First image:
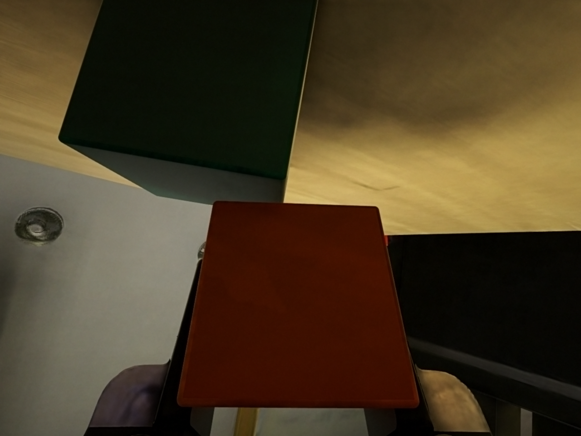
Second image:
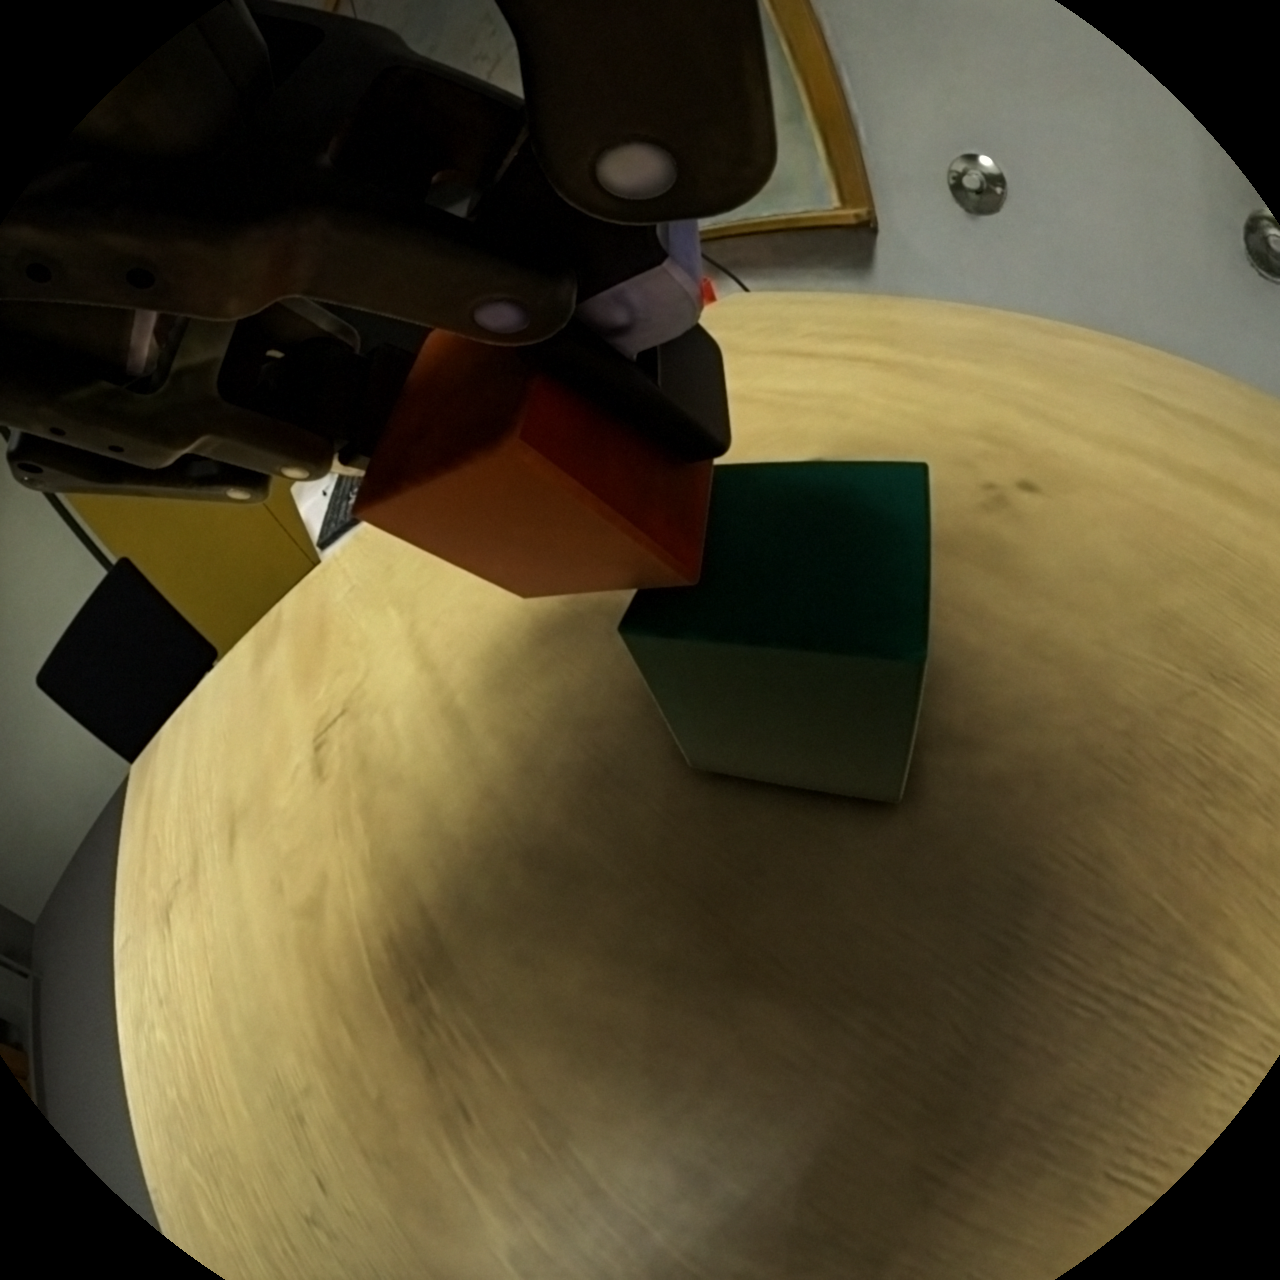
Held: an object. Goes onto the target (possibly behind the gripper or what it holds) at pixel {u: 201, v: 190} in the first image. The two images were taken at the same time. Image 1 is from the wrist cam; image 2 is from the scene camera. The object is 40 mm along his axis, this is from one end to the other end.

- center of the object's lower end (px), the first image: (292, 241)
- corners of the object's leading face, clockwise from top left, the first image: (212, 198), (379, 204), (344, 269), (233, 266)
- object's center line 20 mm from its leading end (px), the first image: (292, 311)
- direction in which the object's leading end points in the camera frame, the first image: [0.01, -0.84, 0.55]
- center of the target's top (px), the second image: (790, 532)
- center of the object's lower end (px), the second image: (619, 496)
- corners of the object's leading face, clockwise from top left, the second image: (564, 437), (723, 391), (701, 586), (523, 600)
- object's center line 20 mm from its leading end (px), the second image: (546, 438)
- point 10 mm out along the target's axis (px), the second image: (780, 485)
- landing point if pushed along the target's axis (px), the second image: (639, 540)
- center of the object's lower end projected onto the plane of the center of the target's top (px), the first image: (298, 205)

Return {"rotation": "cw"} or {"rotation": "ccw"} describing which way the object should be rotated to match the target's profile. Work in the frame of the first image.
{"rotation": "cw"}

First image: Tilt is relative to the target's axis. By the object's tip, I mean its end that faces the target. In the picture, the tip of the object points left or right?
left

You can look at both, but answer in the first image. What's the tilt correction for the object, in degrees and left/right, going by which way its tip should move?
4° right

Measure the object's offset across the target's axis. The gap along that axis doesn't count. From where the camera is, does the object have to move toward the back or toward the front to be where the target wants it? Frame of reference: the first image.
back

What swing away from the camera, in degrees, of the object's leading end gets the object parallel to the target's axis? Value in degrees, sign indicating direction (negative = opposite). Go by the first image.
-25

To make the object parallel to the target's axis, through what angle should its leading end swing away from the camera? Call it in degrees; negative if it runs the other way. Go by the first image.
-25

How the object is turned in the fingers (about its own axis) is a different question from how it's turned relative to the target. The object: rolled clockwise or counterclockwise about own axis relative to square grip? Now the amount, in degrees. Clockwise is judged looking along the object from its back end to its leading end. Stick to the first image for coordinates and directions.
0 degrees

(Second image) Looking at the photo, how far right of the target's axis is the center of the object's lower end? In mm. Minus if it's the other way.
-27.2
